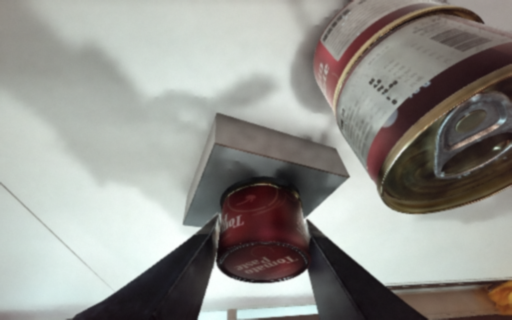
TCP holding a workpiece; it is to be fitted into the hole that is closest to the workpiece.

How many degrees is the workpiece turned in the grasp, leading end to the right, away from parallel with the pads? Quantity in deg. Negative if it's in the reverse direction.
-3
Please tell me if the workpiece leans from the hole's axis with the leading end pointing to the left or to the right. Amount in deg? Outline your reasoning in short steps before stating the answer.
Leading end at [261, 207]
30 mm back along its center line: [263, 249]
If it were straight, that would be at [266, 251]
The difference has a component of 3.4 px to the left
At about 1.72 px/mm, that's 3.4 / 1.72 = 2.0 mm
Its back end leans asin(2.0 / 30) = 4° that way, so its leading end points to the right
So: 4 degrees right
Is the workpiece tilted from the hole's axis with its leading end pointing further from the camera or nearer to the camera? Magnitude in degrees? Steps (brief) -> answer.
If it were straight, the workpiece would be seen about 58° from end-on
It's seen about 53° from end-on
Its back end leans 58 - 53 = 5° nearer to the camera, so its leading end points further from the camera
So: 5 degrees further
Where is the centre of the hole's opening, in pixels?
[260, 201]
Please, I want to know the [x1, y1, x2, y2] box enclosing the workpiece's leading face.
[221, 179, 301, 229]
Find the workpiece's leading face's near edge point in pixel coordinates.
[258, 179]
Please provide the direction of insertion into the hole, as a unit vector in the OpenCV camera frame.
[-0.08, -0.72, 0.69]
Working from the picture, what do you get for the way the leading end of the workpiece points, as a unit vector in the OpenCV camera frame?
[-0.01, -0.65, 0.76]
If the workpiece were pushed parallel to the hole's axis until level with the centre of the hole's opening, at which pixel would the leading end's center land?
[261, 201]
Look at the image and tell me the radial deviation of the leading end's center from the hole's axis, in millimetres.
0.5
